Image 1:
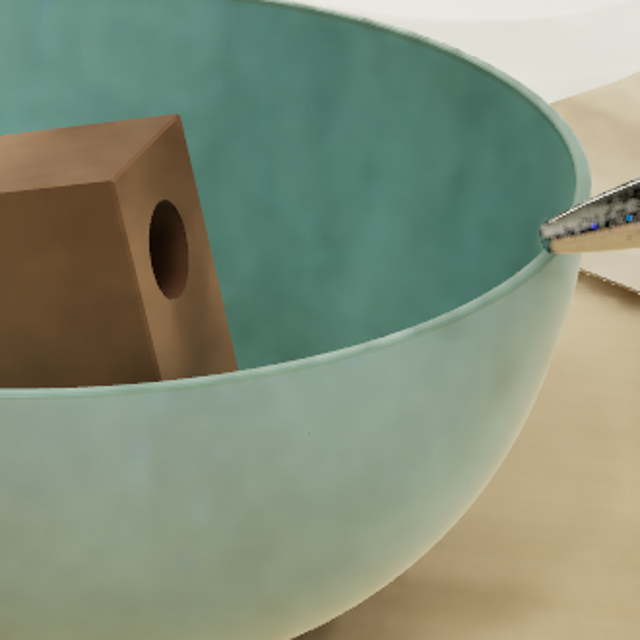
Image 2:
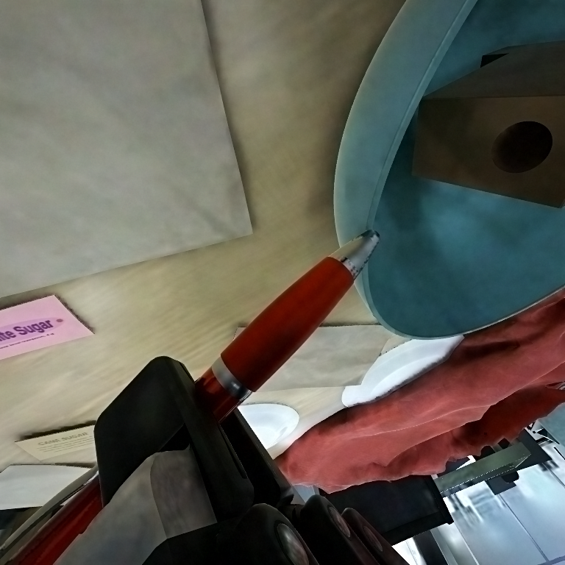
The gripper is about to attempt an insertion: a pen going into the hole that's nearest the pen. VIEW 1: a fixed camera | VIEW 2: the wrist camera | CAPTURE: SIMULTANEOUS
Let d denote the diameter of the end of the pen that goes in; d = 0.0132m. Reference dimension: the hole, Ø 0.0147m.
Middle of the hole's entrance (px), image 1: (169, 250)
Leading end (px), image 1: (542, 239)
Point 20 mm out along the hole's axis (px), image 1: (298, 237)
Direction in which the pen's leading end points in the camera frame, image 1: [-0.91, 0.25, 0.32]
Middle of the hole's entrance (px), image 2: (519, 148)
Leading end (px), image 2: (375, 234)
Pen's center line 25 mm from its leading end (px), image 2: (313, 295)
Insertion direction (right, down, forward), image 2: [0.83, -0.52, 0.20]
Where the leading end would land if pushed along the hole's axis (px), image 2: (498, 155)
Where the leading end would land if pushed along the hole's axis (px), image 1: (182, 273)
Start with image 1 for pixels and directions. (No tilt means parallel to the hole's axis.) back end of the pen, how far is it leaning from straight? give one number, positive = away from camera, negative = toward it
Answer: +7°
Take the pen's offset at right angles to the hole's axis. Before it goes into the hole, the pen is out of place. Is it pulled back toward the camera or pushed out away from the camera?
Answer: Pushed out
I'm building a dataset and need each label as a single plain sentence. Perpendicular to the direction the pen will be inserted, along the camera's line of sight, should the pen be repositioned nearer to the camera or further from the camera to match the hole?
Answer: It should be repositioned nearer to the camera.
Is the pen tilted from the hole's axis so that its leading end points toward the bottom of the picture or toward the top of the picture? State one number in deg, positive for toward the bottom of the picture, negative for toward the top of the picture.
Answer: 10
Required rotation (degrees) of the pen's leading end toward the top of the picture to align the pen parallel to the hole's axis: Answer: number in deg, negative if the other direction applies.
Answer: 10
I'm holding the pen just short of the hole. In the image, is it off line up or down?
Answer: down
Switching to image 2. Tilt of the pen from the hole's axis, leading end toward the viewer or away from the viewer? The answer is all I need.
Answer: Toward
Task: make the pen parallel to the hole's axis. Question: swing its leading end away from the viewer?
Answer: Yes
